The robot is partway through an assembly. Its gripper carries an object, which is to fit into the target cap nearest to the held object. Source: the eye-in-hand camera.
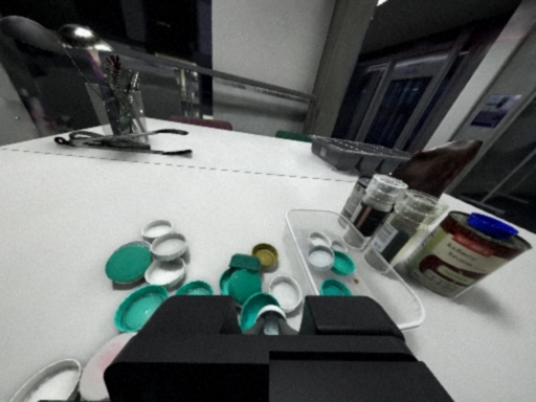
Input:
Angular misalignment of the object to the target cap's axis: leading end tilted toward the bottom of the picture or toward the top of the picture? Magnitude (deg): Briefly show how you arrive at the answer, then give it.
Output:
Leading end at (271, 319)
10 mm back along its center line: (271, 327)
If it were straight, that would be at (274, 324)
The difference has a component of 3.9 px toward the bottom of the picture
At about 1.5 px/mm, that's 3.9 / 1.5 = 2.6 mm
Its back end leans asin(2.6 / 10) = 15° that way, so its leading end points toward the top of the picture
So: Up, 15 deg
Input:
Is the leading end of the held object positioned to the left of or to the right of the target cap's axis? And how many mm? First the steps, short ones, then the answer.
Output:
Leading end at (271, 319), target cap at (261, 317)
Gap along the axis ≈ 16.1 mm
Pushed straight in, it lands at (267, 314)
Its miss has a component of 5.9 px to the right
Scale that way ≈ 1.02 px/mm
Offset = 5.9 / 1.02 = 5.8 mm
So: Right, 5.8 mm
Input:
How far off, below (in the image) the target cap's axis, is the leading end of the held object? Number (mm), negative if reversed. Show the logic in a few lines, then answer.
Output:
Leading end at (271, 319), target cap at (261, 317)
Gap along the axis ≈ 16.1 mm
Pushed straight in, it lands at (267, 314)
Its miss has a component of 3.0 px toward the top of the picture
Scale that way ≈ 1.25 px/mm
Offset = 3.0 / 1.25 = 2.4 mm
So: -2.4
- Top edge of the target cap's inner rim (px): (262, 294)
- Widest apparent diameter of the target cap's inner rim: 50 px
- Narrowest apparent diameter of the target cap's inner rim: 39 px
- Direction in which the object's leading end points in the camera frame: [0.05, 0.11, 0.99]
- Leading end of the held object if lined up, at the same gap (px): (265, 323)
